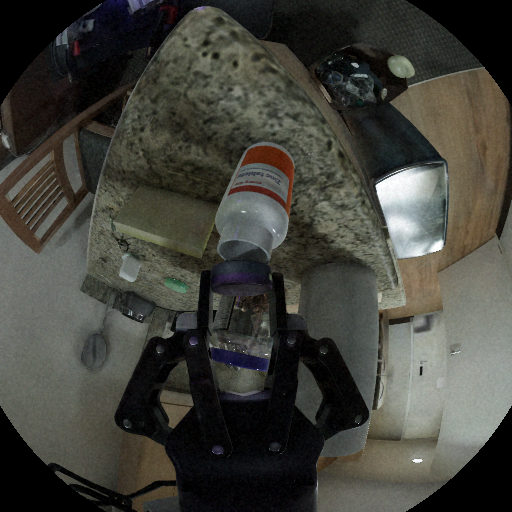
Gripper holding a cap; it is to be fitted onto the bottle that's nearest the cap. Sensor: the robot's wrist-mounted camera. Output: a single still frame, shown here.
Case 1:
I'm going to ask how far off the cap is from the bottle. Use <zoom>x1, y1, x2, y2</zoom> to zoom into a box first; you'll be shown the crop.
<zoom>190, 200, 300, 310</zoom>
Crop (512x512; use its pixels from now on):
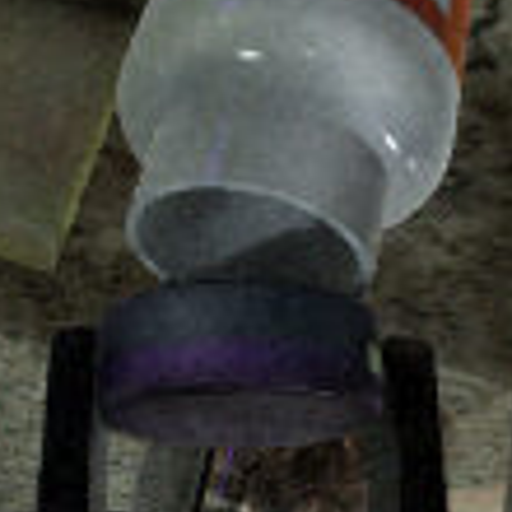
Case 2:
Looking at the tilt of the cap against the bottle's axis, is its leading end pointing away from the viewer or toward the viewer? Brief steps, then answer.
If it were straight, the cap would be seen about 65° from end-on
It's seen about 72° from end-on
Its back end leans 72 - 65 = 7° away from the viewer, so its leading end points toward the viewer
So: toward
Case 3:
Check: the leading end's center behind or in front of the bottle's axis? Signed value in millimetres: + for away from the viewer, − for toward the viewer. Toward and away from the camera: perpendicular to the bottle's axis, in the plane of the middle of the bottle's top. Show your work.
Leading end at [238, 327], bottle at [247, 256]
Gap along the axis ≈ 5.8 mm
Pushed straight on, it lands at [247, 291]
Its miss has a component of 33.7 px away from the viewer
Scale that way ≈ 3.45 px/mm
Offset = 33.7 / 3.45 = 9.8 mm
So: 9.8
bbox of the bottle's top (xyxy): [126, 179, 374, 318]
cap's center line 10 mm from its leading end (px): [239, 396]
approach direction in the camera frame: [0.19, -0.84, 0.50]
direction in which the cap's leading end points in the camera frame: [-0.03, -0.93, 0.37]
